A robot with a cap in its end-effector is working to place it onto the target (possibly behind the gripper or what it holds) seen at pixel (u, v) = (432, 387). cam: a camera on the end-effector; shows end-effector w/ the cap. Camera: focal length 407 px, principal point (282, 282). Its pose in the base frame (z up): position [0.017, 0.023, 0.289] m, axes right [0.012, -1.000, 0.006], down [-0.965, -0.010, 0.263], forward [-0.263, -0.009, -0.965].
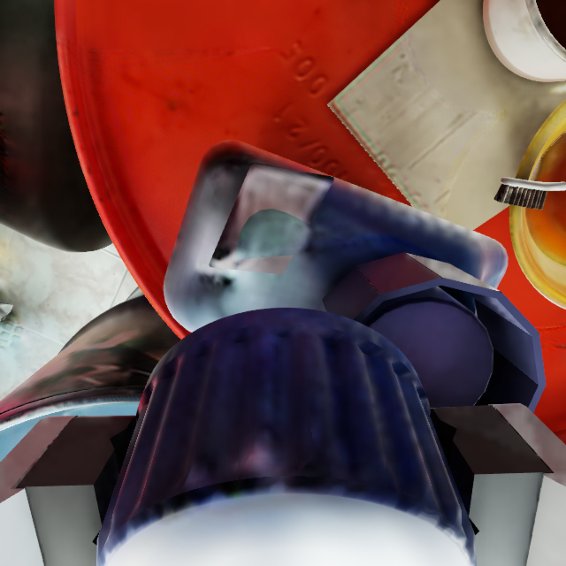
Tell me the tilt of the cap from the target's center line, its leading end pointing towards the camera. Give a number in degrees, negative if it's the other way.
14
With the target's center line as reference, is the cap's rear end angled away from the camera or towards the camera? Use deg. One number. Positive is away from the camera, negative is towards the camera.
14
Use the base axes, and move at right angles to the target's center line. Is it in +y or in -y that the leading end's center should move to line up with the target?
-y
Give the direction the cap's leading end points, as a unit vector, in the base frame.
[0.25, 0.01, -0.97]
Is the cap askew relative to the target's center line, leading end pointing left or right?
Right
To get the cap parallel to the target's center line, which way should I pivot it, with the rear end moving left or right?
Right
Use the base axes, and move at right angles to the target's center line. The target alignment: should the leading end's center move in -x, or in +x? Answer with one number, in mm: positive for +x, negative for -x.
4
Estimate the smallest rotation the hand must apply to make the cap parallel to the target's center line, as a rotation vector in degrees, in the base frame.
[-1, 14, 0]
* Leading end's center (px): (283, 424)
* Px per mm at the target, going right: 5.4
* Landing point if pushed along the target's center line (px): (283, 403)
